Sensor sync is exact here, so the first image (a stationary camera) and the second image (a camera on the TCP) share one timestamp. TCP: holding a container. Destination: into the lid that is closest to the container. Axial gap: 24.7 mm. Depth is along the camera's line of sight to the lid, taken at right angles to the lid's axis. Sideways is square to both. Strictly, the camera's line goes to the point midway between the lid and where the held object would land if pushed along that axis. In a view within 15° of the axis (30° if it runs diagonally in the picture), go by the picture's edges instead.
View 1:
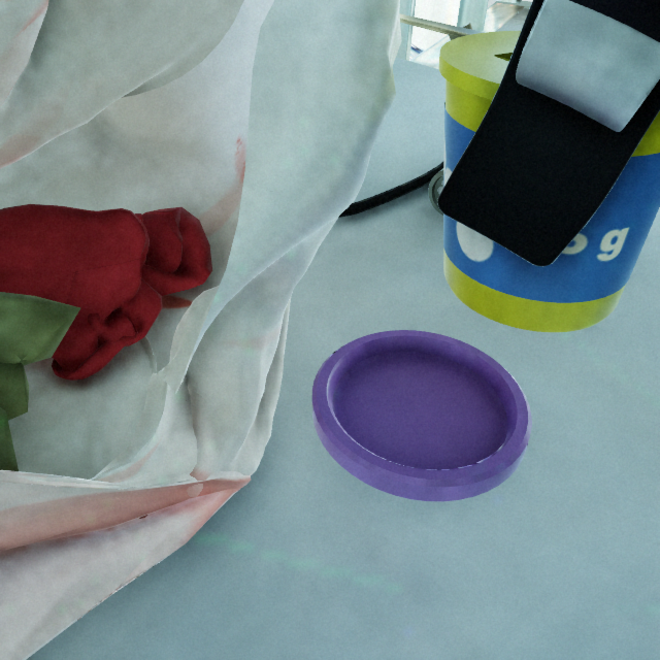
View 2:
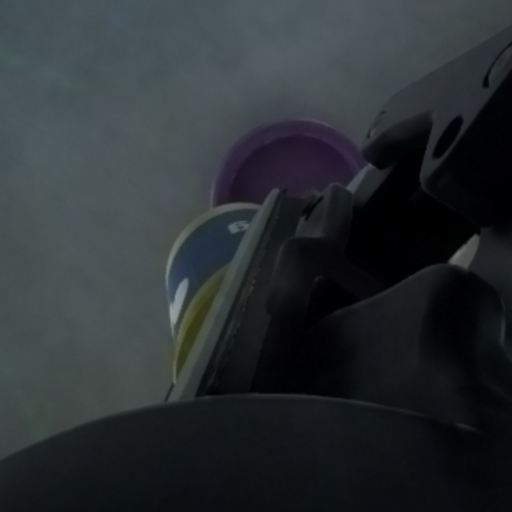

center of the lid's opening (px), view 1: (420, 394)
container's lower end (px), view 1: (527, 283)
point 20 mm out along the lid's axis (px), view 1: (433, 325)
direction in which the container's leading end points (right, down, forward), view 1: [-0.02, 0.80, 0.60]
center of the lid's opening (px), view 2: (296, 205)
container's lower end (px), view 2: (235, 270)
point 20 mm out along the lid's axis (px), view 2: (315, 229)
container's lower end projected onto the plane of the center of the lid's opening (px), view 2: (220, 236)
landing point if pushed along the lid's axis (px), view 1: (503, 367)
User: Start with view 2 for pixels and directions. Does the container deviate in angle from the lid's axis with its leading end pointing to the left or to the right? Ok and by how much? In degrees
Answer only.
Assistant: left, 1°
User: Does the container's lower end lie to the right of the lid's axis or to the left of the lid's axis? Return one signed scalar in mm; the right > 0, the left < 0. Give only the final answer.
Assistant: -24.0
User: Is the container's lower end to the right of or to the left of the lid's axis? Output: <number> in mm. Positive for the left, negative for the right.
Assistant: 24.0
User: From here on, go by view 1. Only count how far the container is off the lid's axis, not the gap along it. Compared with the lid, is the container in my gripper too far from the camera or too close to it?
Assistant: It's too far from the camera.
